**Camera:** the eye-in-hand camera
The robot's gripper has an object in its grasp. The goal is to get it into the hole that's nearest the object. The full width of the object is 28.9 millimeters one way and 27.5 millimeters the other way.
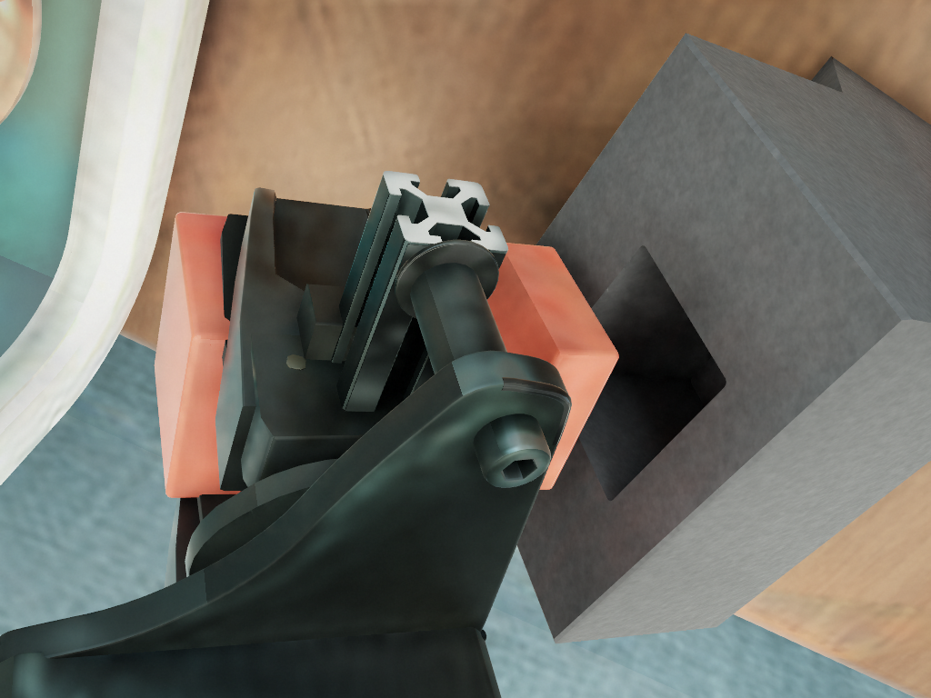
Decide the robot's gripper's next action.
Swing the object's back end 3° up in the image and 9° closer to the camera, pivoting on its leading end. Turn it 8° clockwise, as seen from its back end. Shift the object 10 mm closer to the camera. Then push it straight in.
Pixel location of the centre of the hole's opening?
(626, 373)
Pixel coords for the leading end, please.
(554, 367)
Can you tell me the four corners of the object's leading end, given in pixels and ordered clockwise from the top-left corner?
(555, 245), (622, 355), (552, 491), (499, 377)
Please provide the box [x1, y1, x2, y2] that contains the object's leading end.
[499, 245, 622, 491]
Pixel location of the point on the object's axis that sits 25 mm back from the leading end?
(409, 362)
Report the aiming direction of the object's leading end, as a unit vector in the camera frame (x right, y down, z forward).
[0.91, 0.04, 0.41]
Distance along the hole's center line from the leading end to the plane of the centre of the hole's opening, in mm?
7 mm
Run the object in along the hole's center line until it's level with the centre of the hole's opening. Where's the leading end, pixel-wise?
(585, 370)
